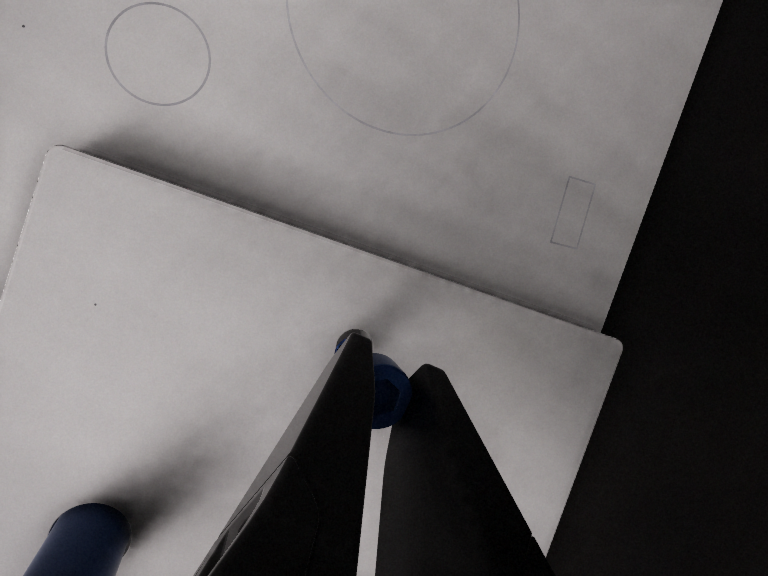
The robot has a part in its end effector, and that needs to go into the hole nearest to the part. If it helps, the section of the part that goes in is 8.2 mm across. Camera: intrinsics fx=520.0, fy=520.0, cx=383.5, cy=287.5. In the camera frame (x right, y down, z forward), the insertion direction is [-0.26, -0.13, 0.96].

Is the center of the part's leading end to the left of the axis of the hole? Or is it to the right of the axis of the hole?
left
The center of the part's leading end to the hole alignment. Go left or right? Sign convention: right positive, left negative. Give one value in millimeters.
1.7
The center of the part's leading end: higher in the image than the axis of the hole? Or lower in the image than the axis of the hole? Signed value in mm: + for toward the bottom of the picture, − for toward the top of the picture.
0.5
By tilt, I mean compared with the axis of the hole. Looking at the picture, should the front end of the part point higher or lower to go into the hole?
lower
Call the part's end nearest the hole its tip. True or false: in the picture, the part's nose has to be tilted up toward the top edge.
False
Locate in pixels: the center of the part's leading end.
[350, 353]
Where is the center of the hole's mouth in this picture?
[354, 347]
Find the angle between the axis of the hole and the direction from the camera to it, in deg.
18
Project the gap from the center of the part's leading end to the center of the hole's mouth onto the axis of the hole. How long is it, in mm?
3.1 mm
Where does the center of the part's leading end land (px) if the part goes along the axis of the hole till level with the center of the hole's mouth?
[348, 350]
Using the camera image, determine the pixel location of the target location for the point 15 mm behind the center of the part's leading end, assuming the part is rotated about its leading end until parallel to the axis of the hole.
[364, 371]
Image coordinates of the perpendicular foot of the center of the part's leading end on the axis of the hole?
[357, 350]
